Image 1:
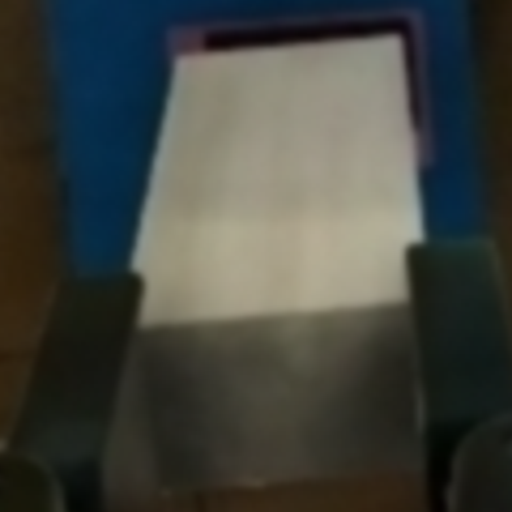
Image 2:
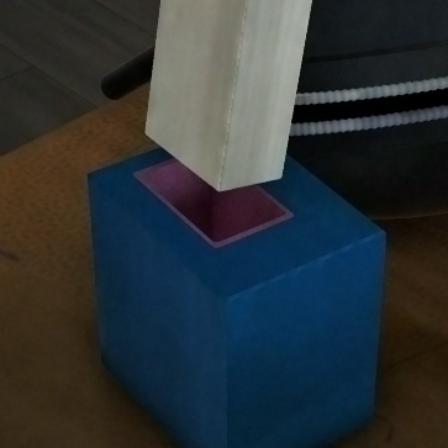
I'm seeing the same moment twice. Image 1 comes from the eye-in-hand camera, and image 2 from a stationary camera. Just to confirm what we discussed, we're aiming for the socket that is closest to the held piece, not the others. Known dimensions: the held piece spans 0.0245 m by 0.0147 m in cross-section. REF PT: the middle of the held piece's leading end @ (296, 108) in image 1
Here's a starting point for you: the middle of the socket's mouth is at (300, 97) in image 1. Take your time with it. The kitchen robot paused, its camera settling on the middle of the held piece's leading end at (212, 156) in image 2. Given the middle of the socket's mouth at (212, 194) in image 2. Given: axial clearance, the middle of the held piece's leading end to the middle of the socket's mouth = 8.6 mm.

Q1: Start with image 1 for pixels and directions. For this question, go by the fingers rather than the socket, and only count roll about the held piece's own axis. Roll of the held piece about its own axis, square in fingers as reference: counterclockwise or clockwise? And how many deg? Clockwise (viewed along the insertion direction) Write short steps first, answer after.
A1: Across its leading end, its midline runs from (184, 118) to (408, 97)
Square in the fingers, that would run from (184, 117) to (408, 98)
So it's rolled about 1° counterclockwise
So: Counterclockwise, 1°

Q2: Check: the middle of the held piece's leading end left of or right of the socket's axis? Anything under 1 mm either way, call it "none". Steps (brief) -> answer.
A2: Leading end at (296, 108), socket at (300, 97)
Gap along the axis ≈ 8.6 mm
Pushed straight in, it lands at (300, 98)
Its miss has a component of 0.3 px right
Scale that way ≈ 8.88 px/mm
Offset = 0.3 / 8.88 = 0.0 mm
So: none

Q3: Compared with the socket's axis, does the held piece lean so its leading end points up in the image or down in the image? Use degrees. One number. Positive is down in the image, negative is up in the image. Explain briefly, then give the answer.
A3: Leading end at (296, 108)
50 mm back along its center line: (288, 280)
If it were straight, that would be at (263, 179)
The difference has a component of 103.1 px down in the image
At about 11.22 px/mm, that's 103.1 / 11.22 = 9.2 mm
Its back end leans asin(9.2 / 50) = 11° that way, so its leading end points up in the image
So: -11
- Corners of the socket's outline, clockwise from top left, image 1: (179, 34), (410, 16), (421, 160), (191, 176)
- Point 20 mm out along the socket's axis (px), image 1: (289, 120)
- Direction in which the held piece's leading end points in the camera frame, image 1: [0.00, -0.28, 0.96]
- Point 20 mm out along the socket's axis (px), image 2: (211, 104)
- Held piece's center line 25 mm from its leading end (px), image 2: (230, 32)
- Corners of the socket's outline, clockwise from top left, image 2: (139, 175), (209, 149), (287, 213), (215, 243)
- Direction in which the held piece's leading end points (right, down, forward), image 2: [-0.19, 0.85, 0.50]
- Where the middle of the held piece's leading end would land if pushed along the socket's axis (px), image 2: (213, 194)

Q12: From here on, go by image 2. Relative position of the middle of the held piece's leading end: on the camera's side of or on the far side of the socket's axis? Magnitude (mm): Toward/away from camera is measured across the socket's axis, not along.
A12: Far side, 0.1 mm
